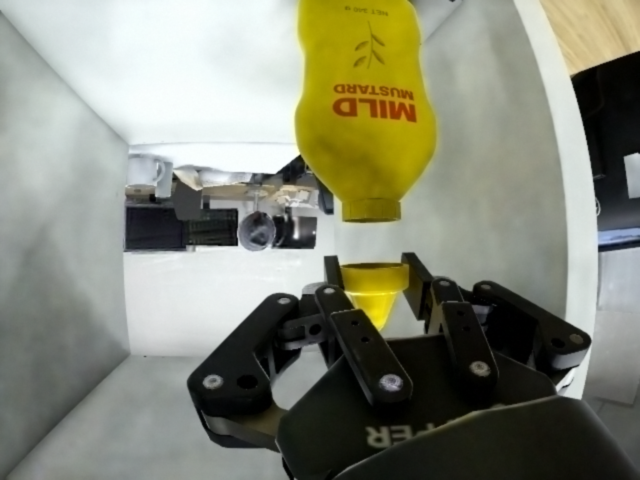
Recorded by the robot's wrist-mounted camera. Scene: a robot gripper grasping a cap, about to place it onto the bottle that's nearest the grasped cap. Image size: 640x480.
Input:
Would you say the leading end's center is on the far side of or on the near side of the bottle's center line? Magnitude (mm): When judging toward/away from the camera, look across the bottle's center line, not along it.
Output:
Can't tell exactly from this view: somewhere between 22.0 mm to the near side and 3.0 mm to the far side. A closer look or another angle would help.
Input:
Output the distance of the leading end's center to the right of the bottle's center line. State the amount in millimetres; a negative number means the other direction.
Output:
0.1
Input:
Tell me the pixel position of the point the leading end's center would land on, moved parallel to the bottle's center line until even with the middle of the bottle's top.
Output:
(371, 219)
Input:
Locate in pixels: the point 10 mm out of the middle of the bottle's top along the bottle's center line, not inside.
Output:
(371, 238)
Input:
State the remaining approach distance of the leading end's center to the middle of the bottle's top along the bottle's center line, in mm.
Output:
24.0 mm
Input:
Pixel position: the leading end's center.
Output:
(372, 265)
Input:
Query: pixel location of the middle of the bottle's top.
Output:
(371, 220)
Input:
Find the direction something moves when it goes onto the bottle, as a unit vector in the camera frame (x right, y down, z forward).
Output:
[-0.02, -1.00, 0.03]
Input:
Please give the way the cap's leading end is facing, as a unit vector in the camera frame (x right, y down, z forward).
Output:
[-0.03, -1.00, 0.00]
